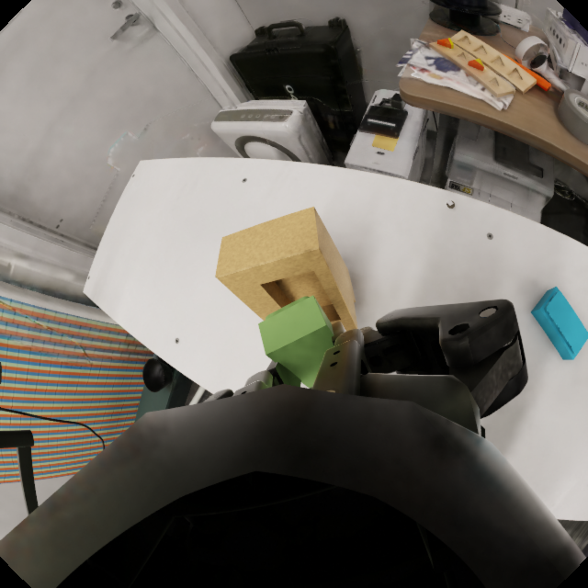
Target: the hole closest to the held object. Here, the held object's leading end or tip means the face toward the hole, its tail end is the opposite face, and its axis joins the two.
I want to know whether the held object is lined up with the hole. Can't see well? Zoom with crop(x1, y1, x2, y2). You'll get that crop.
crop(220, 210, 430, 420)
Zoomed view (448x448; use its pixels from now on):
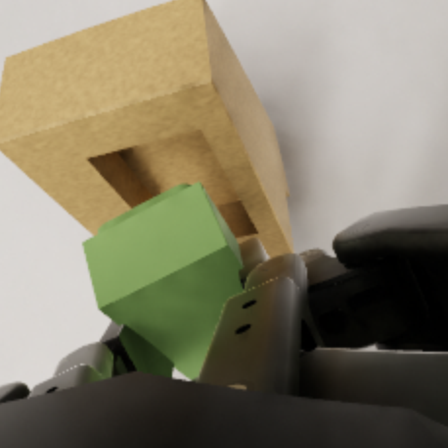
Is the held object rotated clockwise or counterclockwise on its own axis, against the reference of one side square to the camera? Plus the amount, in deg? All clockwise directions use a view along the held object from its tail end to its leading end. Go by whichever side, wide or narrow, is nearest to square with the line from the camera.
Counterclockwise, 10.6°
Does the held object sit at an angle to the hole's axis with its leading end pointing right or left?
Left
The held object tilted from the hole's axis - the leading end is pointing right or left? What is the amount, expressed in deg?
Left, 14.6°
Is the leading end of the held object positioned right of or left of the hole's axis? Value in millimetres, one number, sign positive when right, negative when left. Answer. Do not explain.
-0.8
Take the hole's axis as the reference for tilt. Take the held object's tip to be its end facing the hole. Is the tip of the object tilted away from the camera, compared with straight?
Yes
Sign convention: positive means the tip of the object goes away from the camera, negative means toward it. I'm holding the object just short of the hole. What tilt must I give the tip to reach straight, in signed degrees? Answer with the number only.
-10.9
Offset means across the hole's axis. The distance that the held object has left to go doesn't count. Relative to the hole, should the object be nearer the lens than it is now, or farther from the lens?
Farther
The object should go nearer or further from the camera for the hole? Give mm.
Further, 5.1 mm.
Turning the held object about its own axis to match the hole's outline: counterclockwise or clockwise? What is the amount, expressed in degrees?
Clockwise, 0.9°
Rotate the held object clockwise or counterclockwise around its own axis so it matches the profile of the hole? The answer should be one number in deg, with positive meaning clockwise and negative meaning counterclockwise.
0.9
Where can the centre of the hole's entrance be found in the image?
(183,200)
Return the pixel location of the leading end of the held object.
(183,257)
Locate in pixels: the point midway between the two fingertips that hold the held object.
(205,301)
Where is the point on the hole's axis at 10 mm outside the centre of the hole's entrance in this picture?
(184,229)
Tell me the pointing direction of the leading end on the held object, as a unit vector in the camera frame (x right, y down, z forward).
[-0.27, -0.69, 0.67]
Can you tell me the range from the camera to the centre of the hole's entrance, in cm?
17.7 cm
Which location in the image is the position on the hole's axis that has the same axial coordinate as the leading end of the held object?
(186,264)
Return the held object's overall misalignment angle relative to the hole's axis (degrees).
18.1°
